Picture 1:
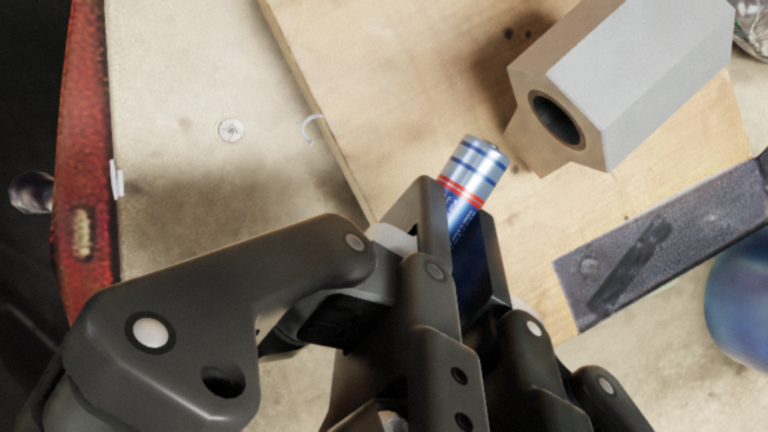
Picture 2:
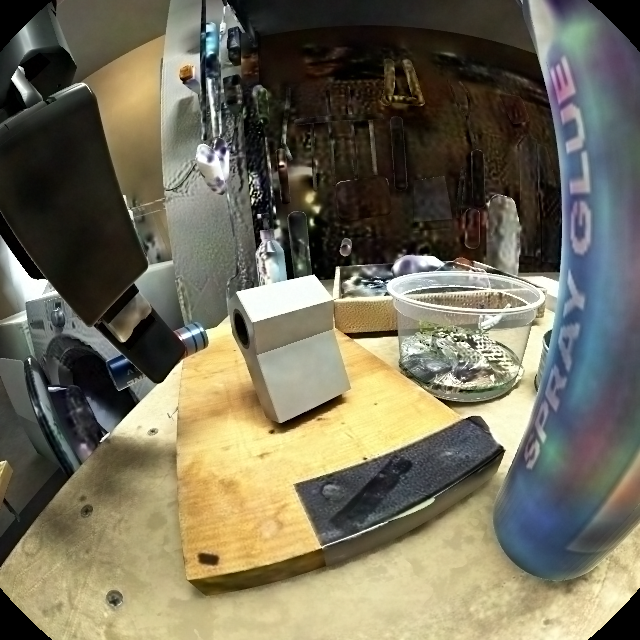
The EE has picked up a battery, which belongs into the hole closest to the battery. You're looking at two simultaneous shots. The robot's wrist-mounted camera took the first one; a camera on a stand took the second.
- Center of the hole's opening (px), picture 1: [556, 120]
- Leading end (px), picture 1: [490, 143]
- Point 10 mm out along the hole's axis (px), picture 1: [528, 145]
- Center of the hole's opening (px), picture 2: [240, 329]
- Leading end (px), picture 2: [203, 333]
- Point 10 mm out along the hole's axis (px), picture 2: [222, 334]
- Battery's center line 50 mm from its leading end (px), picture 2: [112, 376]
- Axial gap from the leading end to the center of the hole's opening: 17.7 mm
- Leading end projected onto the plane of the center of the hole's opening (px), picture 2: [235, 324]
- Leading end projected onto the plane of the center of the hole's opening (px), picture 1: [541, 98]

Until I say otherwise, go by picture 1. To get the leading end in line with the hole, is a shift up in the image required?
No

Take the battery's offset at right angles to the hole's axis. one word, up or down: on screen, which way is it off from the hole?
up

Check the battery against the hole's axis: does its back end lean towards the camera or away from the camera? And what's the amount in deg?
Away, 8°

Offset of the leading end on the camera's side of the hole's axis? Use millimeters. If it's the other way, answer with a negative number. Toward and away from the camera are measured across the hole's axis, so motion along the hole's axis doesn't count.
3.1

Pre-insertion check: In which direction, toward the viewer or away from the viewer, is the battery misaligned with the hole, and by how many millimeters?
Toward the viewer, 3.1 mm

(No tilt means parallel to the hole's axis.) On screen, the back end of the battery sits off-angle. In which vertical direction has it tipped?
Down

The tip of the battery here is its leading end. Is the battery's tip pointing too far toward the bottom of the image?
No

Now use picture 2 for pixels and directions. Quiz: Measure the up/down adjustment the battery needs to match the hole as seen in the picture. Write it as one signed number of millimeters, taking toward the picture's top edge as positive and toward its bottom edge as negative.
-2.9 mm

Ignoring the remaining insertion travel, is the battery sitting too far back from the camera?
Yes.

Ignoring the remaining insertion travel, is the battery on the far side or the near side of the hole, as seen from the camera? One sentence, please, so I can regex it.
It is on the far side.
